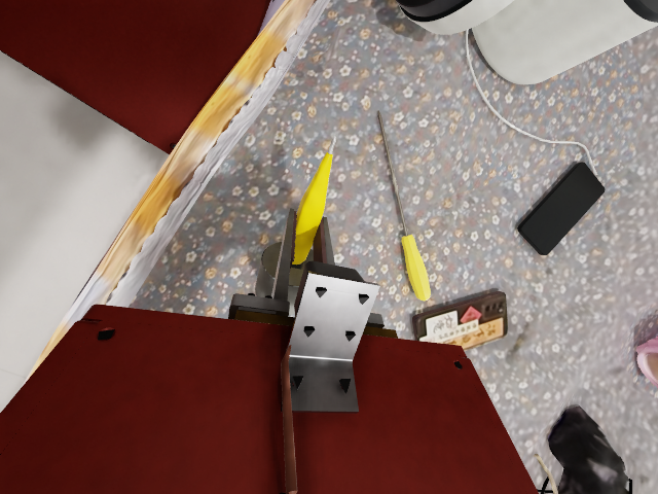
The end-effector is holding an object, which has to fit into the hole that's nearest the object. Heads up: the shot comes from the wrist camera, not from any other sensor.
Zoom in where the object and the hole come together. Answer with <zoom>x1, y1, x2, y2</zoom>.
<zoom>220, 190, 330, 300</zoom>
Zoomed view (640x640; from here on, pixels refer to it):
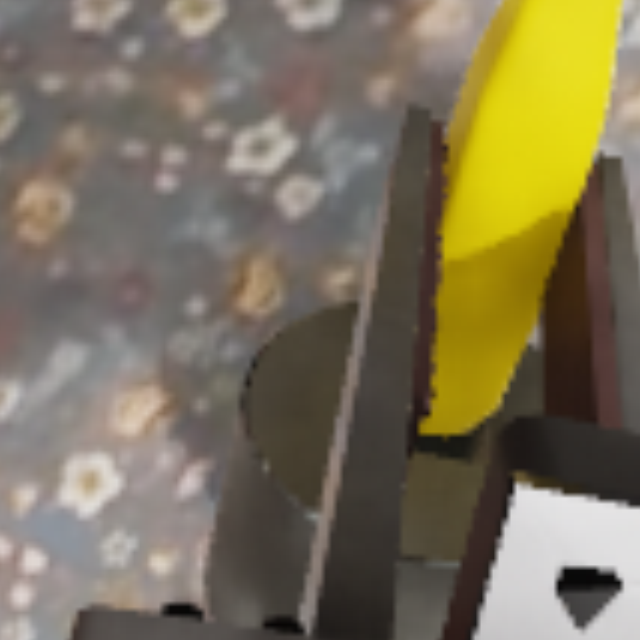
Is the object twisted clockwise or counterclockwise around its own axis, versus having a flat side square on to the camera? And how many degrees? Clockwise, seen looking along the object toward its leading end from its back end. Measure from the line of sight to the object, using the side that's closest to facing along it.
18.2° counterclockwise
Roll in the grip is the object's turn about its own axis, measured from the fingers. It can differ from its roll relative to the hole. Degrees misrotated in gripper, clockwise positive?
-7.7°
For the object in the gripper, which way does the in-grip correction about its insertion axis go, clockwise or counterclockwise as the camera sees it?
clockwise
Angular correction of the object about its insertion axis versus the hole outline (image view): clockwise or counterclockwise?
clockwise
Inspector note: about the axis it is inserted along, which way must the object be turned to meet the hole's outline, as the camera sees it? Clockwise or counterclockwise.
clockwise
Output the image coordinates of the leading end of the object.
(432, 412)
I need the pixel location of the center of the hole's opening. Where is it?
(431, 419)
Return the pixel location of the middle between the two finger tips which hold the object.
(497, 192)
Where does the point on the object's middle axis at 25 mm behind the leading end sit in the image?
(472, 290)
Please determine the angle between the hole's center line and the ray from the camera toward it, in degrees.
47.7
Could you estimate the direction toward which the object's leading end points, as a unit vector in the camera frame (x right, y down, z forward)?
[-0.32, 0.75, 0.58]
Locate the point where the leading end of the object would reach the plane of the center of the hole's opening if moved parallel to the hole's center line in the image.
(430, 418)
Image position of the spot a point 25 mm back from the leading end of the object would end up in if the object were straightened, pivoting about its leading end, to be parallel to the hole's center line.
(473, 291)
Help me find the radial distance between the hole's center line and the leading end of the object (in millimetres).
0.3
